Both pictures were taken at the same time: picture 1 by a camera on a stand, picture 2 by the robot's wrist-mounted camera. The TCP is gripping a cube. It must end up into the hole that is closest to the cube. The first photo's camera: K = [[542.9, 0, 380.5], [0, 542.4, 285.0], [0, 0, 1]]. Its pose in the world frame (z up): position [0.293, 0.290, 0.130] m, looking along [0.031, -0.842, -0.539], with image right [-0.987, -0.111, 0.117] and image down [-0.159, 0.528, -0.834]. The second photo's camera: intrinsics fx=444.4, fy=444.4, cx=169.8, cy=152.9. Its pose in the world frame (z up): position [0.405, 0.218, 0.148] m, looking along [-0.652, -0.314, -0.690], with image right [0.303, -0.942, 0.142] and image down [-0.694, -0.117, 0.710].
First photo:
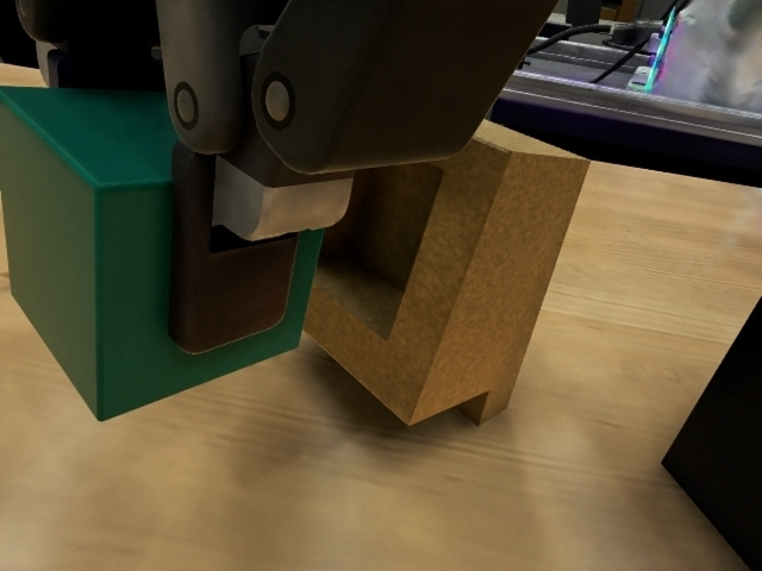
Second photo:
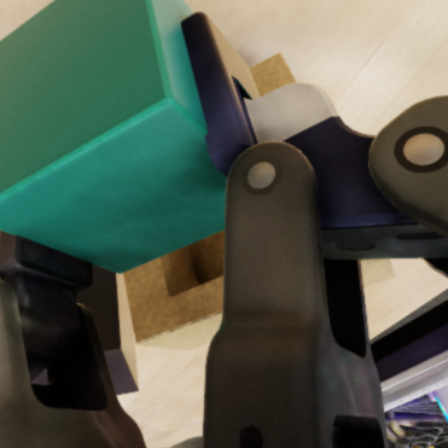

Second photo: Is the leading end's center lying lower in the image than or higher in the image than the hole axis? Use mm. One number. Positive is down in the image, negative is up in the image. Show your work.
Leading end at (179,165), hole at (215,198)
Gap along the axis ≈ 29.4 mm
Pushed straight in, it lands at (220,200)
Its miss has a component of 2.6 px down in the image
Scale that way ≈ 3.0 px/mm
Offset = 2.6 / 3.0 = 0.9 mm
Answer: +0.9
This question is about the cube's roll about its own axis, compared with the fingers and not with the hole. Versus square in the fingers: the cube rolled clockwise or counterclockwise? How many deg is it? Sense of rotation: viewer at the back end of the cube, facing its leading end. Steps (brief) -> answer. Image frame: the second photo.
Across its leading end, its midline runs from (112,198) to (255,127)
Square in the fingers, that would run from (112,199) to (255,126)
So it's rolled about 1° clockwise
Answer: clockwise, 1°
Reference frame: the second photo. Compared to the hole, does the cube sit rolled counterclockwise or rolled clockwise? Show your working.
Across its leading end, its midline runs from (112,198) to (255,127)
Matched to the hole, that would run from (112,201) to (254,123)
So it's rolled about 3° clockwise
Answer: clockwise
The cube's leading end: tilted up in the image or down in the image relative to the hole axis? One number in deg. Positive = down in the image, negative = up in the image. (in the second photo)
+3
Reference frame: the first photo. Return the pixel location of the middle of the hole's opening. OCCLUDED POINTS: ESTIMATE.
(353,224)
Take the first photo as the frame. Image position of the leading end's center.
(257,220)
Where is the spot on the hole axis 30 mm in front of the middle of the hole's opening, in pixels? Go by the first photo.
(257,228)
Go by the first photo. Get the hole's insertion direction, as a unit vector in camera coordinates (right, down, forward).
[0.70, -0.11, 0.70]
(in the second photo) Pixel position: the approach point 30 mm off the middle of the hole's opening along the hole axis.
(171,162)
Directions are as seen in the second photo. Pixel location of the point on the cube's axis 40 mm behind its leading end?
(72,81)
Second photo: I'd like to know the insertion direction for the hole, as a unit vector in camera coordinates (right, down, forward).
[0.46, 0.39, 0.79]
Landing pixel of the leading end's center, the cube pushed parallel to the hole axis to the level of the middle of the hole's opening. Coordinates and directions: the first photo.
(350,217)
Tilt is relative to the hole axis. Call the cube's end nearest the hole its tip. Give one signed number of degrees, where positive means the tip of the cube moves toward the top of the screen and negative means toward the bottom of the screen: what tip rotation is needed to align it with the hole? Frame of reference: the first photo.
-6
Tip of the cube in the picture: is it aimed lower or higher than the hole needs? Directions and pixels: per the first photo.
higher
